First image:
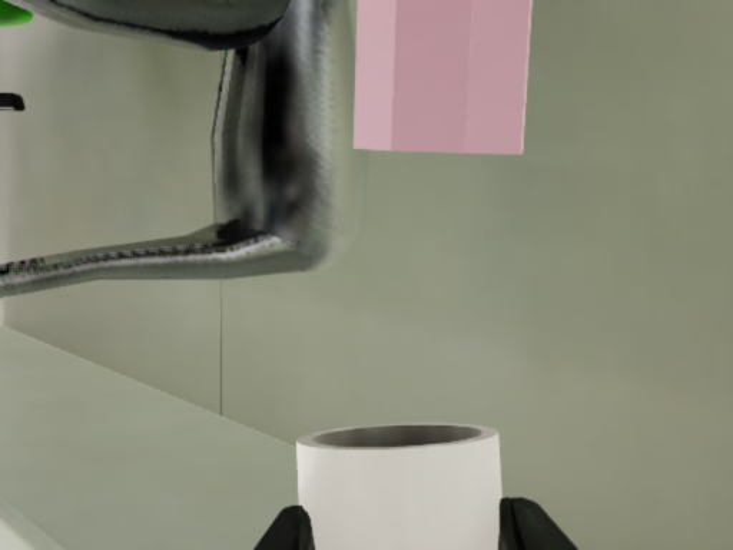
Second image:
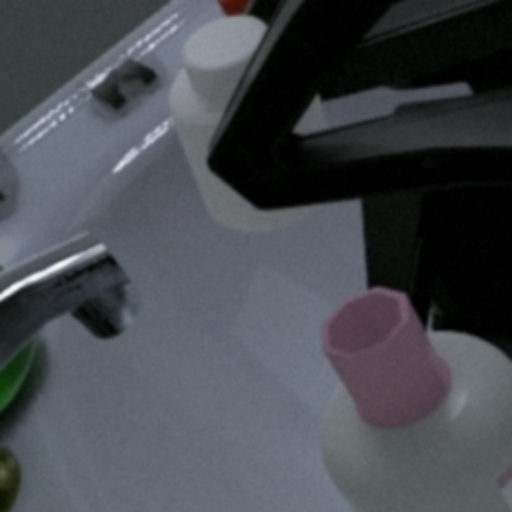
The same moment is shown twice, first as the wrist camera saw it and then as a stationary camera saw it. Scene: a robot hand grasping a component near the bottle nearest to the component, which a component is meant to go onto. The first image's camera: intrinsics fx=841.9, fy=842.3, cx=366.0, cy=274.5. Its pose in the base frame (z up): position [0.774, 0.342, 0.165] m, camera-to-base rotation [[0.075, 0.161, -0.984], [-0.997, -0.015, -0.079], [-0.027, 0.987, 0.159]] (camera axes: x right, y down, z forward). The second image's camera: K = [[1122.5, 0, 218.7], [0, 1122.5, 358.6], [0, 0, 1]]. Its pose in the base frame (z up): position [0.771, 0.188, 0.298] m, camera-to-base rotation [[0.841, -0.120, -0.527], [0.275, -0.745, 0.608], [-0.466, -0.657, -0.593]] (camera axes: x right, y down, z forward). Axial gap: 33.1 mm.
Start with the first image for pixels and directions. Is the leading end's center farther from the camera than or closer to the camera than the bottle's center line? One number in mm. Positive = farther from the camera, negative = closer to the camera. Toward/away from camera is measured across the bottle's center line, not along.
3.8

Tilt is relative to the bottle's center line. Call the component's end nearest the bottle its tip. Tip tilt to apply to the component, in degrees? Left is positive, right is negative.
-5.0°

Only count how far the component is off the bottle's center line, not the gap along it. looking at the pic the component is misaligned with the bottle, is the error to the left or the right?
to the left

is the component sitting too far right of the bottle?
no

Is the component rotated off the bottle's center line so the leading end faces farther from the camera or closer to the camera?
Farther

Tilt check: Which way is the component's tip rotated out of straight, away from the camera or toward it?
The tip is rotated 12.7° away from the camera.
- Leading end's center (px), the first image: [397, 435]
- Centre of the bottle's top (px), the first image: [440, 151]
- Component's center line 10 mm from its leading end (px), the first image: [401, 521]
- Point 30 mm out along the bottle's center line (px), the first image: [429, 421]
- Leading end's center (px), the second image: [270, 183]
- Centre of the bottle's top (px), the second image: [364, 322]
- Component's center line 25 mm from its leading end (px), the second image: [231, 65]
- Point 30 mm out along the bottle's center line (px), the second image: [295, 203]
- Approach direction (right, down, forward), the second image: [0.47, 0.66, 0.59]
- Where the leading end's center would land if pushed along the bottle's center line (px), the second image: [346, 313]
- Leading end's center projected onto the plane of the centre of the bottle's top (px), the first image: [406, 150]

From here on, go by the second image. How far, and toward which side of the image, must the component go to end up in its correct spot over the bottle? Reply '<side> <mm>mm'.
right 2.0mm
